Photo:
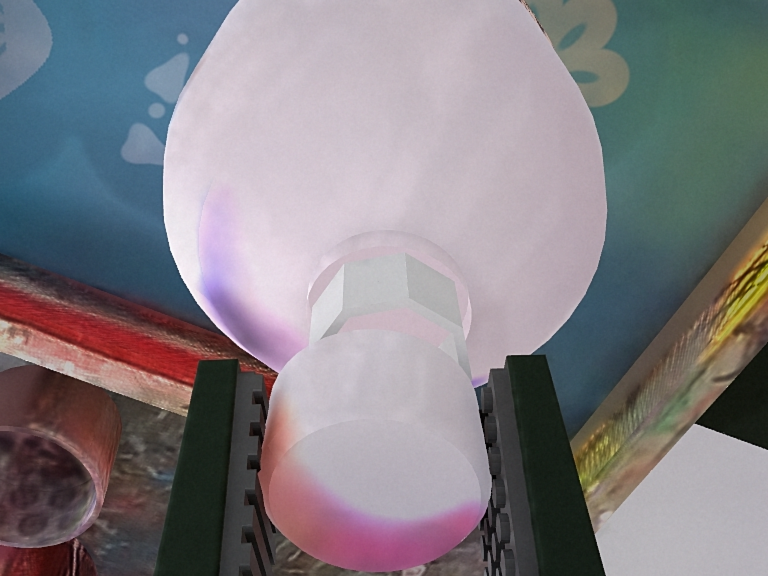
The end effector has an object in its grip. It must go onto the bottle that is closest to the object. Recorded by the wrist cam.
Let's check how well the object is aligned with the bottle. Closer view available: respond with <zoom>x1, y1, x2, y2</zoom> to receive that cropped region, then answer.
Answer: <zoom>250, 266, 560, 576</zoom>
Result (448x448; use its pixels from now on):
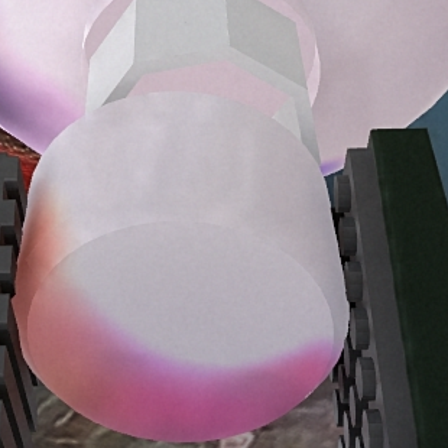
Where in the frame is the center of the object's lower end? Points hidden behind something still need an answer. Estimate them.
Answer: [179, 214]
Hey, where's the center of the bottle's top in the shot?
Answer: [204, 147]
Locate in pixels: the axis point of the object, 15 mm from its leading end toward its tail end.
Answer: [182, 329]
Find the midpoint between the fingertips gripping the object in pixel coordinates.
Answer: [179, 235]
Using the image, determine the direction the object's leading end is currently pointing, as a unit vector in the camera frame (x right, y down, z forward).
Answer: [-0.03, -0.49, 0.87]
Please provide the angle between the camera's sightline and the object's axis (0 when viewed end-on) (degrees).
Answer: 38 degrees
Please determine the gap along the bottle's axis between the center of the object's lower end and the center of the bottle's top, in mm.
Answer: 5 mm
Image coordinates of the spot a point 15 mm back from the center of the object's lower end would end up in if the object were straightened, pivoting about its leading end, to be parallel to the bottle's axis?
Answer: [181, 333]
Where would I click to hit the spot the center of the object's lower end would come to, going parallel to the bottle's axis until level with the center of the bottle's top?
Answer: [179, 179]
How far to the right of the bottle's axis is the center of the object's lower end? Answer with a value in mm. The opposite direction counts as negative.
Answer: -2
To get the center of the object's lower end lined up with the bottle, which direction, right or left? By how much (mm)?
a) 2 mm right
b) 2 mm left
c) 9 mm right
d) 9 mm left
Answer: a
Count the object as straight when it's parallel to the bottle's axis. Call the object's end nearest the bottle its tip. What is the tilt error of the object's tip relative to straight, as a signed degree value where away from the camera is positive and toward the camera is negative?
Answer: +2°
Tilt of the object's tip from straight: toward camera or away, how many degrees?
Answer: Away, 2°
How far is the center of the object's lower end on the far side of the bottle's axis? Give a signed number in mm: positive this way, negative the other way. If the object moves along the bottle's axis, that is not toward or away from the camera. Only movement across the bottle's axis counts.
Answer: 4
